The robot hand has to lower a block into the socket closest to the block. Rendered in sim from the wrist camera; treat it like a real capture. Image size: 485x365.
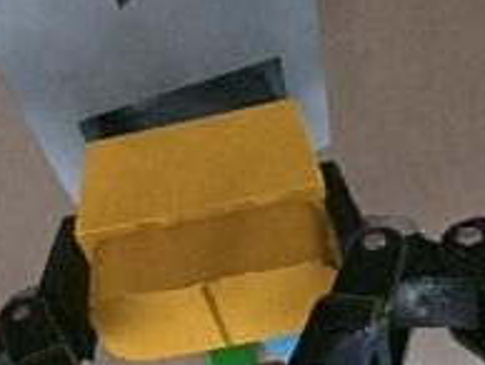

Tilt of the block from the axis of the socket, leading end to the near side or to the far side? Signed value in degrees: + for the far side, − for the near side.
9
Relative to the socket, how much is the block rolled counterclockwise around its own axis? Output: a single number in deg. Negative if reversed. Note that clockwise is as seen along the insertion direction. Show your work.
Across its leading end, its midline runs from (104, 181) to (303, 139)
Matched to the socket, that would run from (104, 182) to (303, 138)
So it's rolled about 0°
Answer: 0
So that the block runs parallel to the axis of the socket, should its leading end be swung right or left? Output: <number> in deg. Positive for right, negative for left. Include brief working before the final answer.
Leading end at (202, 161)
50 mm back along its center line: (215, 294)
If it were straight, that would be at (251, 301)
The difference has a component of 31.4 px left
At about 4.1 px/mm, that's 31.4 / 4.1 = 7.7 mm
Its rear end leans asin(7.7 / 50) = 9° that way, so its leading end points right
Answer: -9
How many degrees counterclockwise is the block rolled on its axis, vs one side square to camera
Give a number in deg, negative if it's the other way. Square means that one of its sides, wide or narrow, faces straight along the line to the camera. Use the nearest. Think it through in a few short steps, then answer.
Across its leading end, its midline runs from (104, 181) to (303, 139)
Square to the camera, that would run from (99, 168) to (304, 152)
So it's rolled about 10° counterclockwise
Answer: 10
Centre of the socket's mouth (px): (190, 127)
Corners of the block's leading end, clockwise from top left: (86, 142), (295, 96), (310, 177), (120, 217)
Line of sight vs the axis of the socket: 44°
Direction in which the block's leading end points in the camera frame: [-0.16, -0.52, 0.84]
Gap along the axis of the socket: 15.8 mm
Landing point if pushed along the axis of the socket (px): (190, 126)
